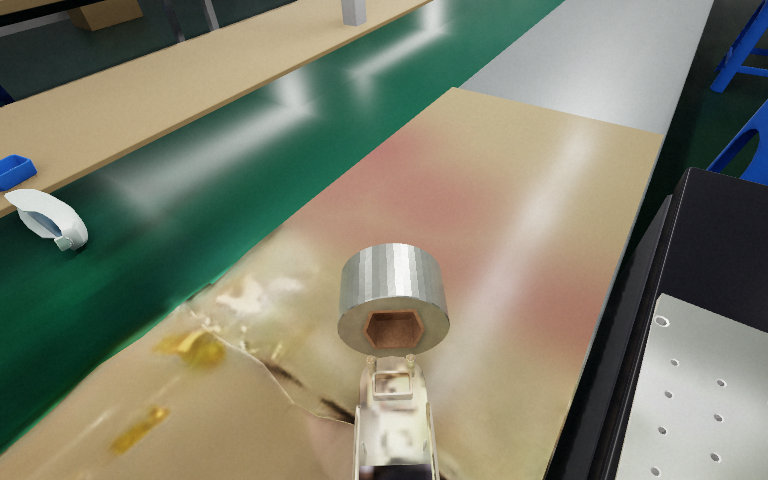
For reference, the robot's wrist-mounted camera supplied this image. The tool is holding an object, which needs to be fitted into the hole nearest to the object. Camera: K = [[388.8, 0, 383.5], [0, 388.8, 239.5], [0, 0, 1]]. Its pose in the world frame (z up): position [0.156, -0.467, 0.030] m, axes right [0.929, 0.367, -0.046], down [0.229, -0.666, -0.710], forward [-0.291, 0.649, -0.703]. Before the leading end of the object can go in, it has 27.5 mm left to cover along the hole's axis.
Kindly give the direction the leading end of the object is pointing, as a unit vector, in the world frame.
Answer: [-0.39, 0.92, 0.03]

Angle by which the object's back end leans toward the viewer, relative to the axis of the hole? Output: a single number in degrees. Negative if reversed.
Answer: -2

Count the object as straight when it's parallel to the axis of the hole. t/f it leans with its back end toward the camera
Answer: false

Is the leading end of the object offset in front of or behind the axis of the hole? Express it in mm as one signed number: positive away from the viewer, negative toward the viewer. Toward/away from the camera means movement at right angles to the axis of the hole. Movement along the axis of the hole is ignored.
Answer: -22

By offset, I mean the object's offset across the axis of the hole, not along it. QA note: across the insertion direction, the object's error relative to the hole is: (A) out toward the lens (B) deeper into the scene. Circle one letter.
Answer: A

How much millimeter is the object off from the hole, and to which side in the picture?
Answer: 2 mm to the left

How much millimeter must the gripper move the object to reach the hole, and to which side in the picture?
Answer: 2 mm to the right

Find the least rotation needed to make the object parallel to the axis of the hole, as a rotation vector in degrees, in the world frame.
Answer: [-2, -1, 0]

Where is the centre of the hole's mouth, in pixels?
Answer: (393, 330)

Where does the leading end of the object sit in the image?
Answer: (391, 357)

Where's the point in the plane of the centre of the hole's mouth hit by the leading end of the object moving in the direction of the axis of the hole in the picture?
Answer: (389, 306)

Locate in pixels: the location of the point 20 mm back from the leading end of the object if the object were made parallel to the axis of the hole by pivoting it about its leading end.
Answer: (393, 401)
